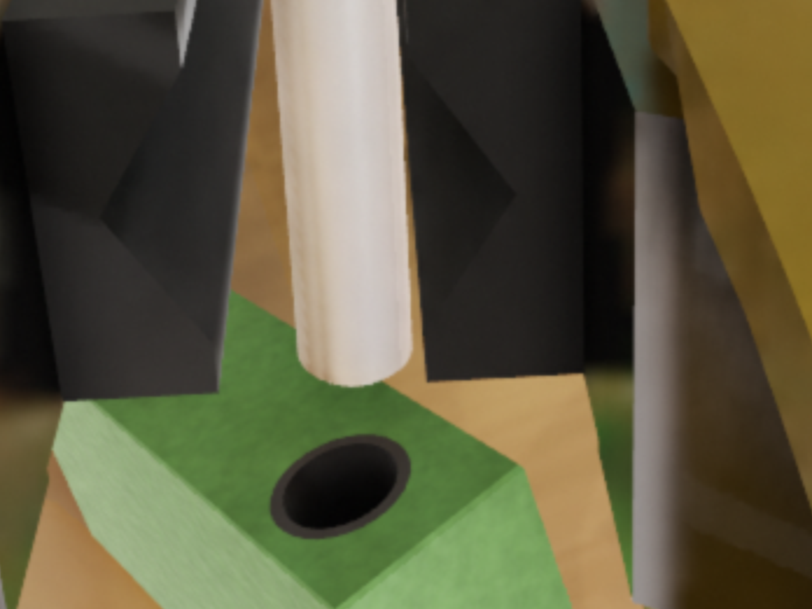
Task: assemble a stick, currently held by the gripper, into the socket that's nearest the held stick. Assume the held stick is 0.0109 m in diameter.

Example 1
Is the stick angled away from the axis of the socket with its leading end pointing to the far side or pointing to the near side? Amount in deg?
5° to the far side
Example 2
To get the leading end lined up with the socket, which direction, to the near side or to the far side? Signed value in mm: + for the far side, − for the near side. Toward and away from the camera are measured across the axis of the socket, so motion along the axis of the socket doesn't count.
-1.9
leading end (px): x=355, y=354
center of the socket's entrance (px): x=339, y=484
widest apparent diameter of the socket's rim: 122 px
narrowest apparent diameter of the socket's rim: 74 px
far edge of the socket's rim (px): x=327, y=450
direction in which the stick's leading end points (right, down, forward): [0.05, 0.93, 0.36]
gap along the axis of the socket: 11.6 mm
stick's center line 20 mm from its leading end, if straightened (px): x=288, y=178
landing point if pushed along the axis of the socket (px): x=391, y=450
